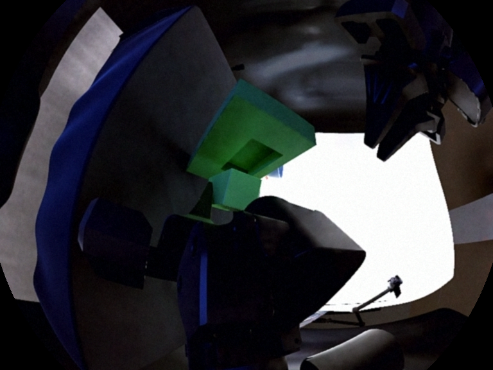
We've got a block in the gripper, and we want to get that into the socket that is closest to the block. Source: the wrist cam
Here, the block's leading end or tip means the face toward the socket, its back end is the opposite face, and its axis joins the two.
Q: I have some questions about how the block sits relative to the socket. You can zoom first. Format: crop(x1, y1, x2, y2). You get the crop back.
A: crop(180, 120, 320, 260)
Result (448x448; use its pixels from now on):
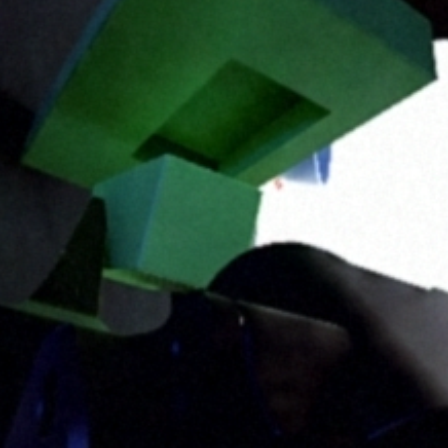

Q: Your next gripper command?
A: Tilt the block's back end 3.6° to the right and 14.0° nearer to the camera, pivoting on its leading end. Move the block 13 mm to the right. Then slide it straight in.

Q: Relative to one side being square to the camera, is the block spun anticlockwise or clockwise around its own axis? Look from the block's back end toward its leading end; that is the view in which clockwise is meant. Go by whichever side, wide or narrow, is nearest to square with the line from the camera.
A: clockwise
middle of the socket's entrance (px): (220, 135)
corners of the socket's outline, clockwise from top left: (129, 156), (231, 57), (332, 112), (213, 191)
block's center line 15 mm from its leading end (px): (155, 235)
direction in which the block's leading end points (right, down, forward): [0.23, -0.95, 0.22]
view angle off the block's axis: 76.5°
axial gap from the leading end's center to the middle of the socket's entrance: 21 mm
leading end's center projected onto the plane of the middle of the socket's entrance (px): (180, 127)
